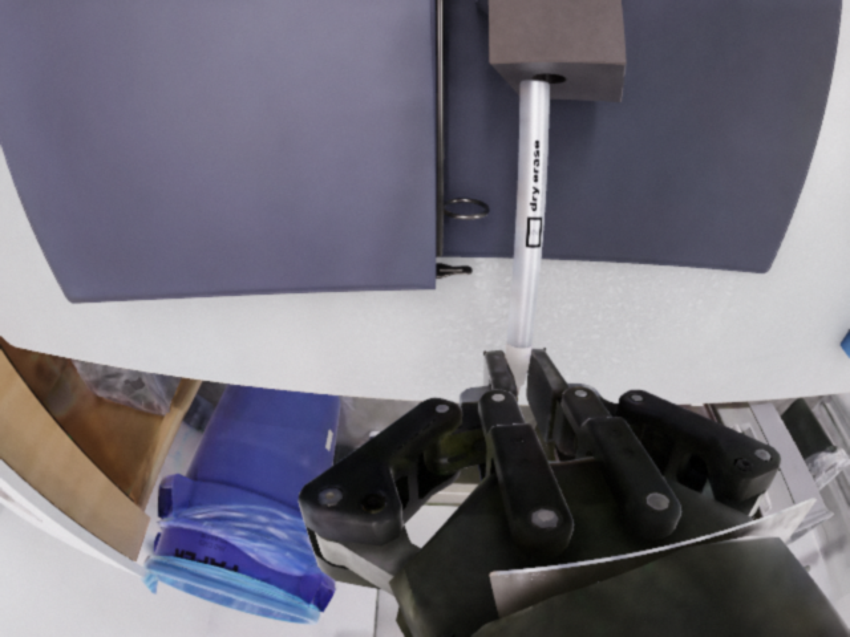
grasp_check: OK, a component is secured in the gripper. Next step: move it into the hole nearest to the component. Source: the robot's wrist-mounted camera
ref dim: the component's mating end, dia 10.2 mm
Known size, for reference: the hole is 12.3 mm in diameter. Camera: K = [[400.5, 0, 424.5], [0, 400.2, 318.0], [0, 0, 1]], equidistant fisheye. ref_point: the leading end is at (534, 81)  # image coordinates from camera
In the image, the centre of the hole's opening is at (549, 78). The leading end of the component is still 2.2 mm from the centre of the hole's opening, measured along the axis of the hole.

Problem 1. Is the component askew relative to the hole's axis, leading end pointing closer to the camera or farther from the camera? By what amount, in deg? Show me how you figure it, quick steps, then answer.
If it were straight, the component would be seen about 73° from end-on
It's seen about 80° from end-on
Its tail end leans 80 - 73 = 7° farther from the camera, so its leading end points closer to the camera
So: Closer, 7 degrees
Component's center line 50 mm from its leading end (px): (530, 219)
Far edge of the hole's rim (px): (549, 83)
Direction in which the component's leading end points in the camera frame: [0.00, -0.91, -0.41]
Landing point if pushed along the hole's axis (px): (534, 76)
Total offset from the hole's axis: 5.7 mm
